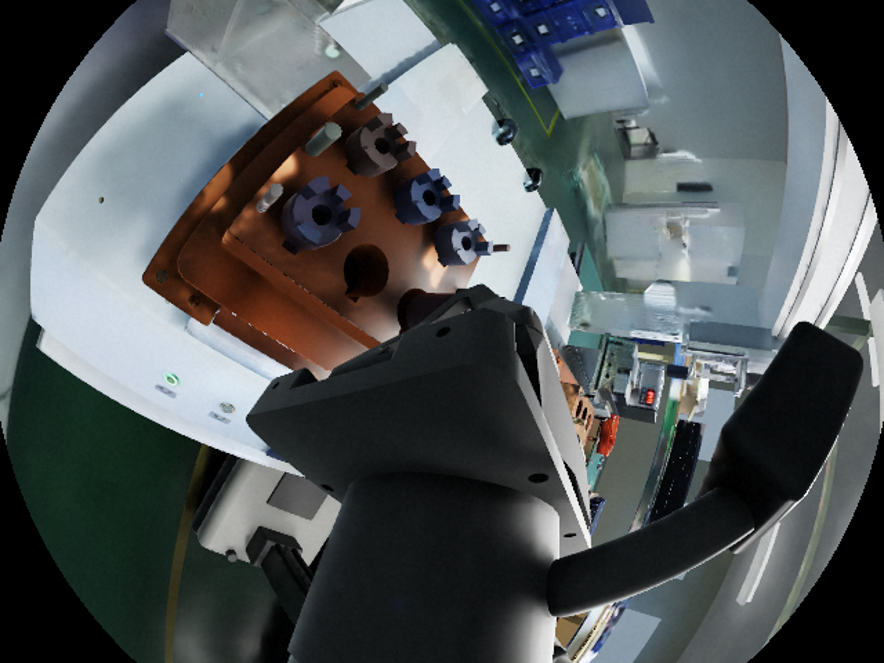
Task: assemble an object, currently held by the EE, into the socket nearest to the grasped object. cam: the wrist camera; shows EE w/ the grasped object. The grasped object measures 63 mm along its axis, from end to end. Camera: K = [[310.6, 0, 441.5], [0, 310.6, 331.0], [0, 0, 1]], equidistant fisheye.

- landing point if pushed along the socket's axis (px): (418,315)
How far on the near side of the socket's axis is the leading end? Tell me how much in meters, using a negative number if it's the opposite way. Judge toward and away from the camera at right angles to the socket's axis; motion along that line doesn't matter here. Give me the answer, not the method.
-0.0028
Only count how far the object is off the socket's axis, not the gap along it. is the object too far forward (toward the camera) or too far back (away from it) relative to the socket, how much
too far back, 2.8 mm
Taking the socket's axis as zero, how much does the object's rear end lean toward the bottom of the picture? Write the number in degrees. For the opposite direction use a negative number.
1
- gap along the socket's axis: 0.0067 m
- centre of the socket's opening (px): (414,315)
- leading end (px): (425,316)
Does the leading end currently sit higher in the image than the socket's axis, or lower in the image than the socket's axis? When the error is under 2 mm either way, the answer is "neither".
neither
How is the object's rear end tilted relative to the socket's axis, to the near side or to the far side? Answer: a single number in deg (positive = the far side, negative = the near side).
-9
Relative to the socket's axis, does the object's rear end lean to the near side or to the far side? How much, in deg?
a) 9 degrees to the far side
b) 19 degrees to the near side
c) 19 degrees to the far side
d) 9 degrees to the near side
d
